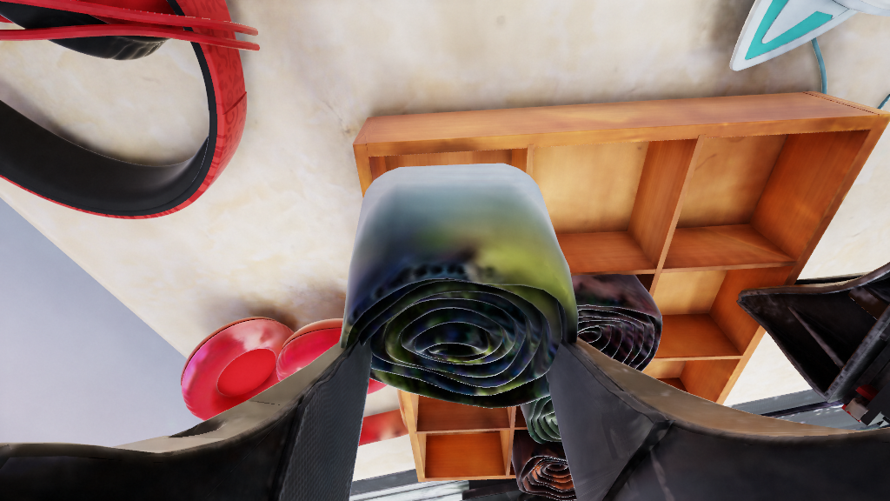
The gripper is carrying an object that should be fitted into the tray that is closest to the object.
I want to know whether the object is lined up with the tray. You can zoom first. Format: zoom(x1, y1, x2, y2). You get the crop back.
zoom(270, 30, 700, 460)
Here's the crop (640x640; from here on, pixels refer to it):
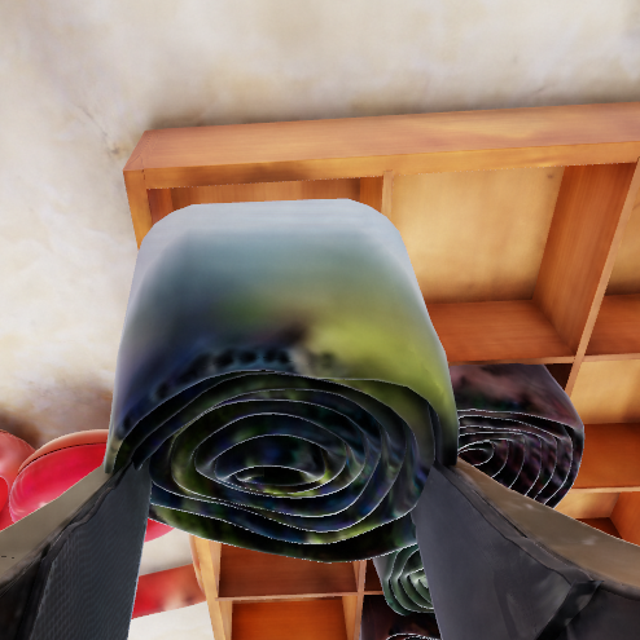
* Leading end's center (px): [272, 309]
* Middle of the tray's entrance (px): [270, 286]
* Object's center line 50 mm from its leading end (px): [274, 443]
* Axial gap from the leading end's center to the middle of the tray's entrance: 37.4 mm
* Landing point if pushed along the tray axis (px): [269, 254]
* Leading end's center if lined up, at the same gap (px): [272, 344]
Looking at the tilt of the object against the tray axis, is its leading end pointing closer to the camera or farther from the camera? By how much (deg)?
Closer, 9°
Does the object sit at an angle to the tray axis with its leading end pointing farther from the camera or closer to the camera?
Closer
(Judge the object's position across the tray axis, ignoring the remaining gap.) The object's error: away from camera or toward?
Toward the camera.
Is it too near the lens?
Yes
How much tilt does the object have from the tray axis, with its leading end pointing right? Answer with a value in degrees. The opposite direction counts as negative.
1
